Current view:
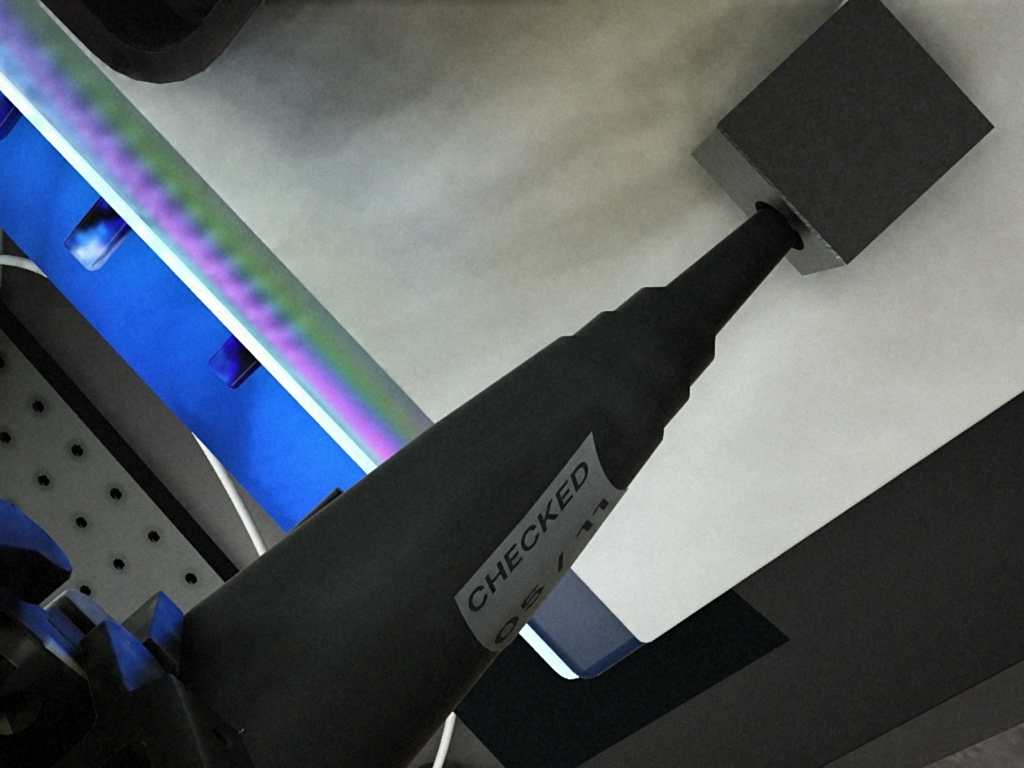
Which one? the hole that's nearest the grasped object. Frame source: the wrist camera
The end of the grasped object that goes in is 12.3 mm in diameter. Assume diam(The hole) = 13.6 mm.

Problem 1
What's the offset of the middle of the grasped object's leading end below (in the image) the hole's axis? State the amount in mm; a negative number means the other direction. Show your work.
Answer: Leading end at [775, 228], hole at [779, 225]
Gap along the axis ≈ 1.4 mm
Pushed straight in, it lands at [780, 223]
Its miss has a component of 0.6 px up in the image
Scale that way ≈ 4.94 px/mm
Offset = 0.6 / 4.94 = 0.1 mm
Answer: -0.1
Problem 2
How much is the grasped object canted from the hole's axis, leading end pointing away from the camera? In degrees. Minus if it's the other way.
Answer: 12
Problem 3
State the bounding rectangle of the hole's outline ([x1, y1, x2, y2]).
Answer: [755, 201, 804, 250]
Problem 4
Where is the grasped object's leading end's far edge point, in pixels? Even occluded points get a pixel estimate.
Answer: [767, 236]
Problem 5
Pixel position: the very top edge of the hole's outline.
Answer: [756, 201]
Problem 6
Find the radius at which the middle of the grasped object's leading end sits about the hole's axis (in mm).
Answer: 1.9
